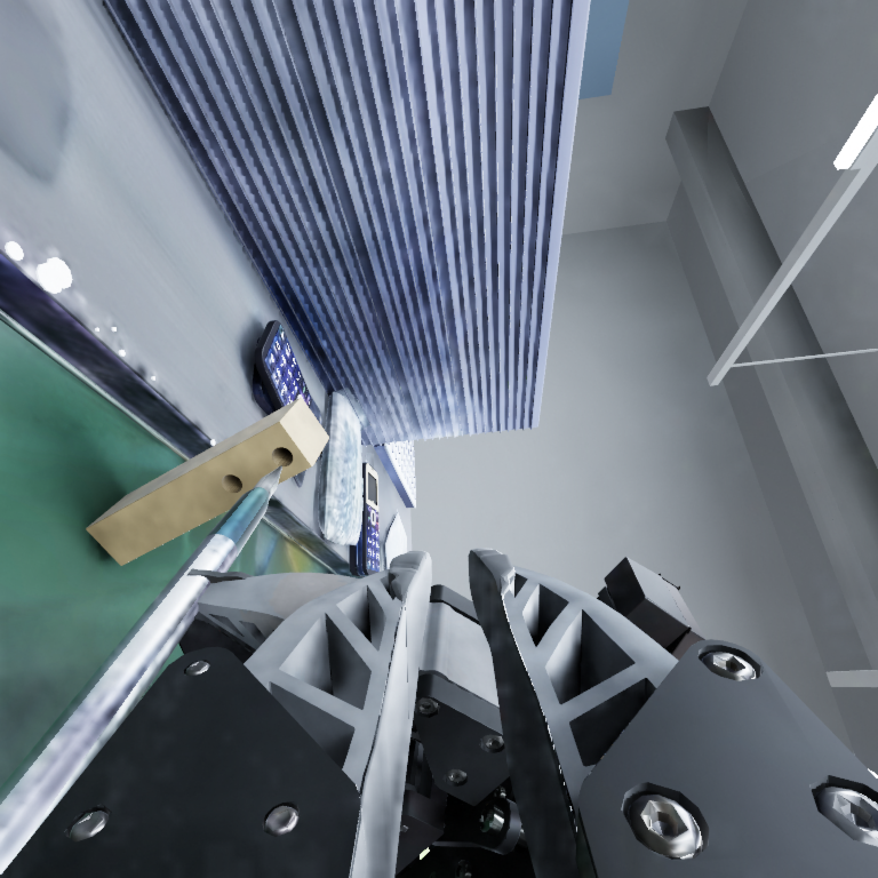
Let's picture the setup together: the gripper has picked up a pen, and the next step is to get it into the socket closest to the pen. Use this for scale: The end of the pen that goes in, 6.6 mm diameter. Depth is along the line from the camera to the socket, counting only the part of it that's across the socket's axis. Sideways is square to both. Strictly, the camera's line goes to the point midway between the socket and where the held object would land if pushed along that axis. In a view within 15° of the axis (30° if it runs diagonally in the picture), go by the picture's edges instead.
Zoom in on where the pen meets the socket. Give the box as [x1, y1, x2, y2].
[220, 420, 340, 540]
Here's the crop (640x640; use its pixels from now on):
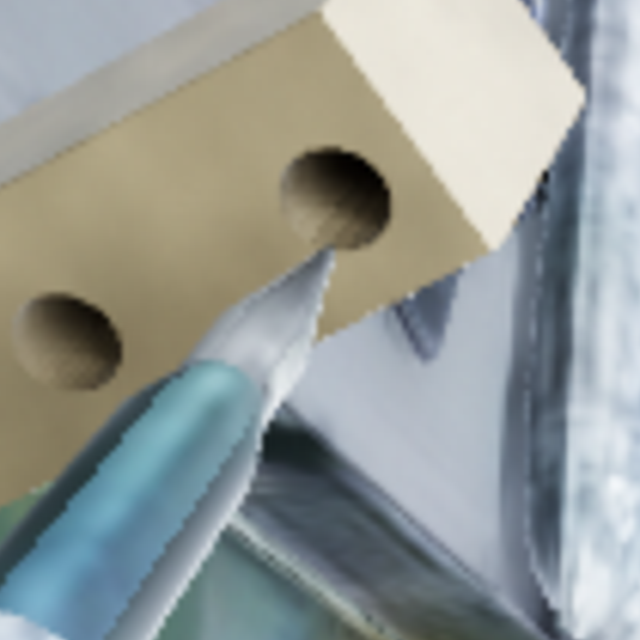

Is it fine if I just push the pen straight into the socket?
Not yet. Move the pen 1.9 mm to the left and 2.7 mm nearer to the camera. Then guide it straight in.
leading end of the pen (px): [329, 251]
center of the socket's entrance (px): [335, 200]
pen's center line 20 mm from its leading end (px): [229, 385]
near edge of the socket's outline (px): [365, 158]
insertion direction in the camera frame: [0.03, -0.39, 0.92]
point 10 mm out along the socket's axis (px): [290, 260]
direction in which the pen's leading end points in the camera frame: [0.05, -0.40, 0.92]
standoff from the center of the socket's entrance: 2.0 mm
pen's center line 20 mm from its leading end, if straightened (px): [234, 384]
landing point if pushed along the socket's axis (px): [338, 239]
